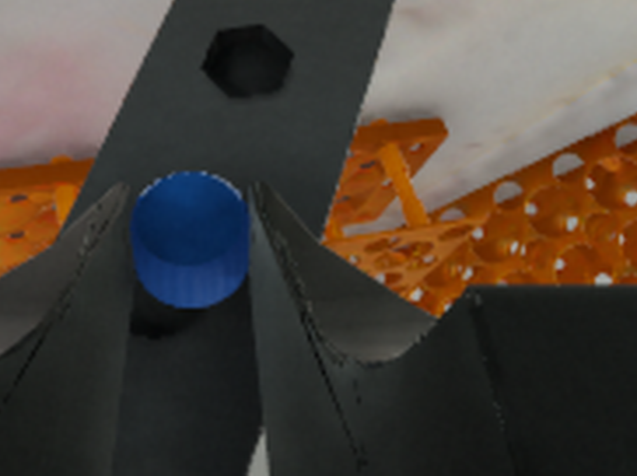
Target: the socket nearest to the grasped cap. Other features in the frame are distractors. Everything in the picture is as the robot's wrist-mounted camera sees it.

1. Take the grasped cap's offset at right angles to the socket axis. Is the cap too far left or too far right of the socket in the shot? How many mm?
Right, 7.7 mm
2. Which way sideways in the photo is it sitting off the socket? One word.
right
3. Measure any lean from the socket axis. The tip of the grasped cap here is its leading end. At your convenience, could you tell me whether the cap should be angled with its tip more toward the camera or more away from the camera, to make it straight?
Away
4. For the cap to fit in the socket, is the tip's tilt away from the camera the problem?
No
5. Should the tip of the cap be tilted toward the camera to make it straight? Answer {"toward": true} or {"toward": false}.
{"toward": false}
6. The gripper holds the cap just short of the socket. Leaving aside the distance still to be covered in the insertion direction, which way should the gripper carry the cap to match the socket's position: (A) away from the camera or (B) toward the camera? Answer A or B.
A
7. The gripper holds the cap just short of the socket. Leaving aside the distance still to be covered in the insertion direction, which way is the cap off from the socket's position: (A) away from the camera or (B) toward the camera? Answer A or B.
B
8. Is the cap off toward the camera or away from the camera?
toward the camera
